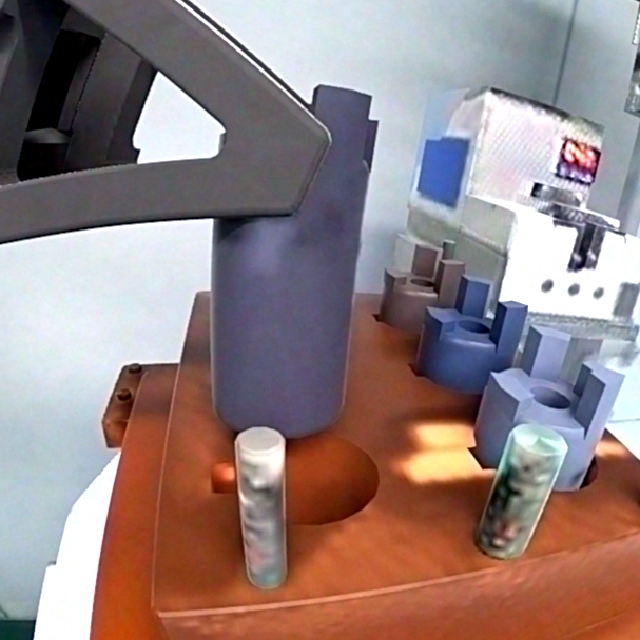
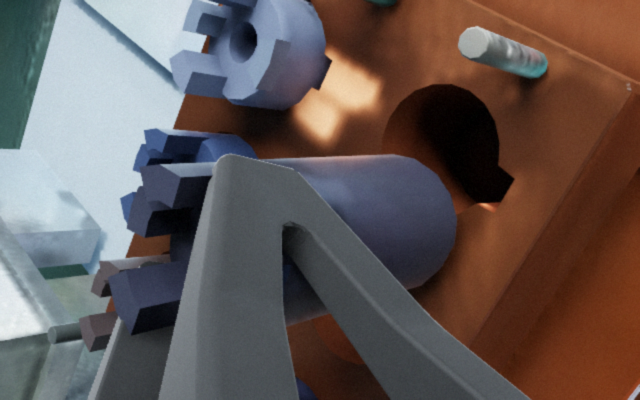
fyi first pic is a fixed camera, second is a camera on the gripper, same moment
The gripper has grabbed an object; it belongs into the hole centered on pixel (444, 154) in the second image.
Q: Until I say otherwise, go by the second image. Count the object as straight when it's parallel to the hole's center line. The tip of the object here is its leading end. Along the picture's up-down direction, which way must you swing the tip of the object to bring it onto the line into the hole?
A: Downward
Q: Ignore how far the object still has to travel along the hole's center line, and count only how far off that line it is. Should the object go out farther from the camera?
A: No
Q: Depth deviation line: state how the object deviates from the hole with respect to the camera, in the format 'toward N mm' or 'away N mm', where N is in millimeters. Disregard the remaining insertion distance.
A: away 7.4 mm
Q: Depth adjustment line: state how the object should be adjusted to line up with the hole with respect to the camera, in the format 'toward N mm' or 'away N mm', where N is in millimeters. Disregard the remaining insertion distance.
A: toward 7.4 mm
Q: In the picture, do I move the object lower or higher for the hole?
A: Move it higher in the picture.
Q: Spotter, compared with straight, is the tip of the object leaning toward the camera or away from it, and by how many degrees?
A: Toward the camera, 2°
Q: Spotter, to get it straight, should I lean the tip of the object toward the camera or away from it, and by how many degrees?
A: Away from the camera, 2°
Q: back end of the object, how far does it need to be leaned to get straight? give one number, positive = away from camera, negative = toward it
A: -2°
